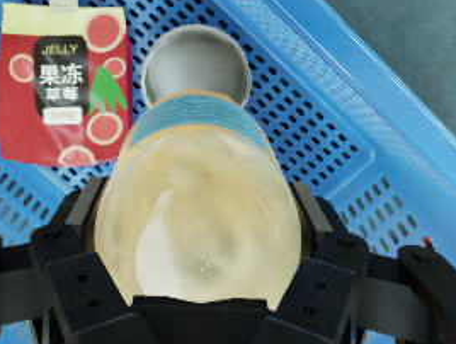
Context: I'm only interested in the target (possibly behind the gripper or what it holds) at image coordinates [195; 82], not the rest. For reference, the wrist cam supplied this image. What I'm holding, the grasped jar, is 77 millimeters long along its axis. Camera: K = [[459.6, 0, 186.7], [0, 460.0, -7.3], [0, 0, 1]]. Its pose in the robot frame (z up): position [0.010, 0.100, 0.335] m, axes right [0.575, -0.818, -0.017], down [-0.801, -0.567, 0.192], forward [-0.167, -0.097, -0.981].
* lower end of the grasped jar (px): (196, 155)
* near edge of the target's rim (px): (195, 33)
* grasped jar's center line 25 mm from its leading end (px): (196, 180)
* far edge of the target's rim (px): (196, 130)

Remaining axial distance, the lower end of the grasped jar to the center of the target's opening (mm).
Unclear at this size: about 61 to 92 mm. A closer look would settle it.
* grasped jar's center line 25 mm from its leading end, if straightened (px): (196, 188)
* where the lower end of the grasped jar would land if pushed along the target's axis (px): (196, 88)
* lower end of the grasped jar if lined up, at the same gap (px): (196, 148)

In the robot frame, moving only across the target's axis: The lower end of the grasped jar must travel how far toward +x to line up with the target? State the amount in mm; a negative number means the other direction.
3

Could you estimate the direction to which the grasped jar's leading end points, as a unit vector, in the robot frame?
[-0.11, -0.08, -0.99]

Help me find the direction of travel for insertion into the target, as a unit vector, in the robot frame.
[0.00, 0.00, -1.00]

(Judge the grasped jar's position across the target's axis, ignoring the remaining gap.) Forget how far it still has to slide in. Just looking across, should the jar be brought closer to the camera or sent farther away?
closer

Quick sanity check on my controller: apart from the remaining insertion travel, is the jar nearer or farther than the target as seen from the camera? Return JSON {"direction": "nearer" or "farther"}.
{"direction": "farther"}

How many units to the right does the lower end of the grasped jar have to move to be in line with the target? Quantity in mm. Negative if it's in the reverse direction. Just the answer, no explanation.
0

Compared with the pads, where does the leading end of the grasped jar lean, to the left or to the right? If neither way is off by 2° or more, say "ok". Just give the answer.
ok

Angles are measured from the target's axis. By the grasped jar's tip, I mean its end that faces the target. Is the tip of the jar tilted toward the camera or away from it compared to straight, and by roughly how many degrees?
Away from the camera, 7.8°
